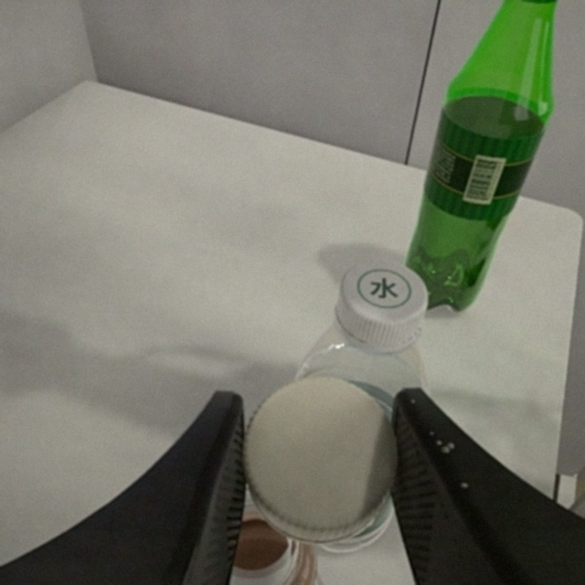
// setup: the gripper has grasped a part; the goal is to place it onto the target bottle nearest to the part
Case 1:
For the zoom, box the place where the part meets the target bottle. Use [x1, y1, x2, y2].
[160, 225, 520, 585]
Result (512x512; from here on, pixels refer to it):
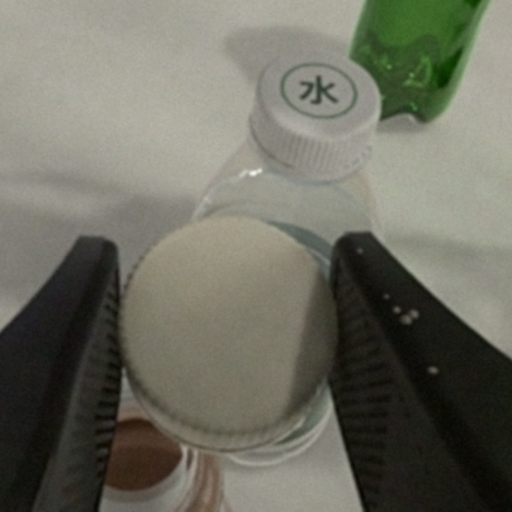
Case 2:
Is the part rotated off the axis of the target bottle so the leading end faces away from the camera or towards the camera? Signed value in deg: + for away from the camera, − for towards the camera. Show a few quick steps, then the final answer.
Leading end at (224, 345)
10 mm back along its center line: (226, 326)
If it were straight, that would be at (228, 313)
The difference has a component of 12.5 px towards the camera
At about 6.26 px/mm, that's 12.5 / 6.26 = 2.0 mm
Its rear end leans asin(2.0 / 10) = 12° that way, so its leading end points away from the camera
Answer: 12
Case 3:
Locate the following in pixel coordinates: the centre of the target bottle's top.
(132, 431)
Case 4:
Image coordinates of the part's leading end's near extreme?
(223, 455)
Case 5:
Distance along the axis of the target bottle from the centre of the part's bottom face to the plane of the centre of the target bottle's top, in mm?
36.0 mm
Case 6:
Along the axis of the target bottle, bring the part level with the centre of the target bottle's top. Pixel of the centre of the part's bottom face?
(211, 434)
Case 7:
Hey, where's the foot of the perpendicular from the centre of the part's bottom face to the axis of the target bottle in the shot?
(128, 342)
